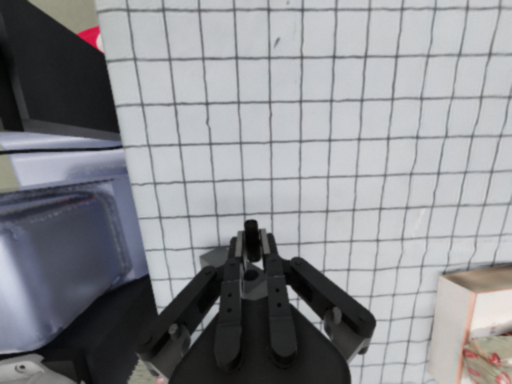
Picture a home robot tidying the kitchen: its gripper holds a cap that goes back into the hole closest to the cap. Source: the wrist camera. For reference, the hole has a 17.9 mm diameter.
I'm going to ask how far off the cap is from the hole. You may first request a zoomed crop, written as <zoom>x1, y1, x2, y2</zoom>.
<zoom>210, 190, 310, 290</zoom>
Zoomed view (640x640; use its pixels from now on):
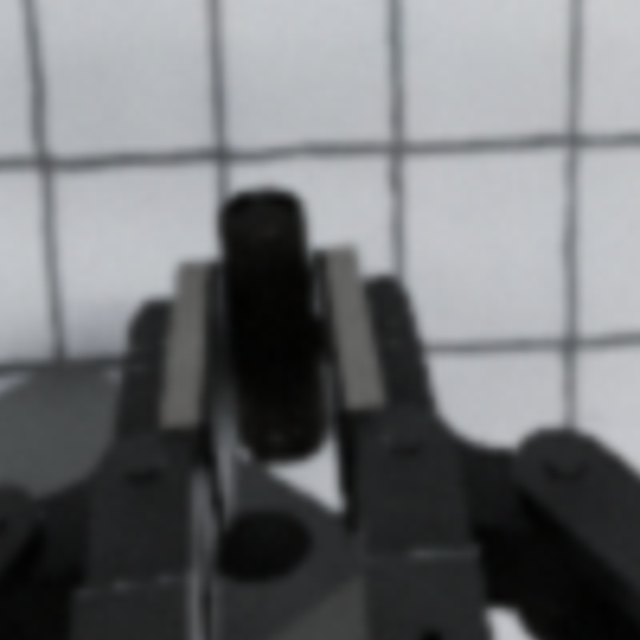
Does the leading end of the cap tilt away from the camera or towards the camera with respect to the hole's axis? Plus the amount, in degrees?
10° away
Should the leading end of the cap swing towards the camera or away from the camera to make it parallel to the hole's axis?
Towards
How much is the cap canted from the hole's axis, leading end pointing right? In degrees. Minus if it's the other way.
1
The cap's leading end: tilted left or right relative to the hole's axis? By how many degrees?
1° right
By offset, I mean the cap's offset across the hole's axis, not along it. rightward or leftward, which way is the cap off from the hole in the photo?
rightward
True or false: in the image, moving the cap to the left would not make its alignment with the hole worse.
True
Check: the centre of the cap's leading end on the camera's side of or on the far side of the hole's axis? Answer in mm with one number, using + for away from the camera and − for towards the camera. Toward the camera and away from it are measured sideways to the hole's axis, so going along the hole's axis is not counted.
6.3
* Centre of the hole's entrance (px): [258, 544]
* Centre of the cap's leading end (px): [284, 431]
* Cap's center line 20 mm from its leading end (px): [274, 334]
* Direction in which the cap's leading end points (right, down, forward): [0.08, 0.92, 0.38]
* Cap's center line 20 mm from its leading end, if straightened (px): [274, 322]
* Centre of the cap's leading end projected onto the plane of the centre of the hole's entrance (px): [292, 515]
